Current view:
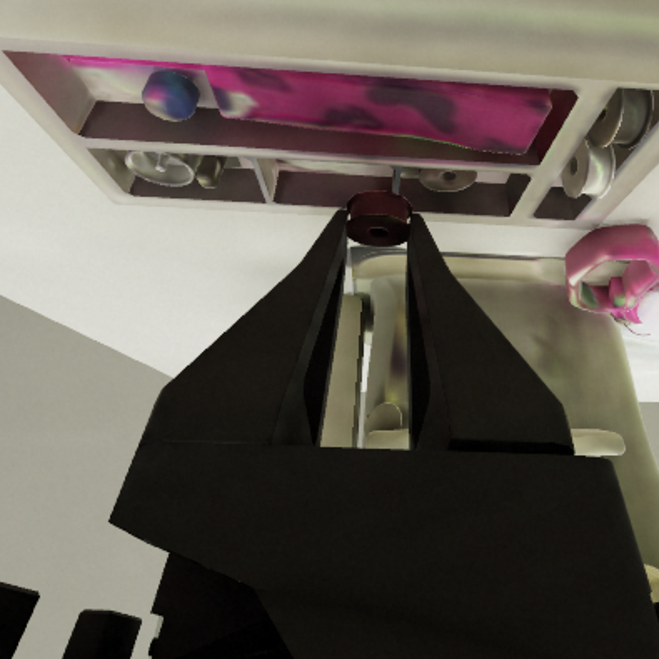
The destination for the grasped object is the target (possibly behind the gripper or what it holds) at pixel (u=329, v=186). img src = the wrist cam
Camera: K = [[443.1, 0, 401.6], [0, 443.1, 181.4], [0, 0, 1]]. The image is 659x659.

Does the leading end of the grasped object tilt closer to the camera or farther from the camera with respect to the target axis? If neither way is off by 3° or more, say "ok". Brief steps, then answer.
If it were straight, the grasped object would be seen about 61° from end-on
It's seen about 60° from end-on
Its tail end leans 61 - 60 = 1° closer to the camera, so its leading end points farther from the camera
Final answer: ok
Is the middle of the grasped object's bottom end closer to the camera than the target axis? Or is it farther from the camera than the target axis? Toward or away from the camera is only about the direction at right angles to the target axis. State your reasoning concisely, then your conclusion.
Leading end at [379, 208], target at [329, 186]
Gap along the axis ≈ 13.0 mm
Pushed straight in, it lands at [381, 173]
Its miss has a component of 17.6 px closer to the camera
Scale that way ≈ 1.61 px/mm
Offset = 17.6 / 1.61 = 10.9 mm
Final answer: closer
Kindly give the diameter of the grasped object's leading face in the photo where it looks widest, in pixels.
66
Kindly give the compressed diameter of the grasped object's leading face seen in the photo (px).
34
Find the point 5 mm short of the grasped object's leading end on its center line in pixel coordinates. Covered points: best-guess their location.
[378, 222]
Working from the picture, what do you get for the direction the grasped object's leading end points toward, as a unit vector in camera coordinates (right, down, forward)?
[0.04, -0.83, 0.56]
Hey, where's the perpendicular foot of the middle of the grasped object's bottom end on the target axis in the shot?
[325, 219]
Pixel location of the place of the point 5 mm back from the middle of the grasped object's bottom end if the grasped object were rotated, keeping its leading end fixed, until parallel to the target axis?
[379, 222]
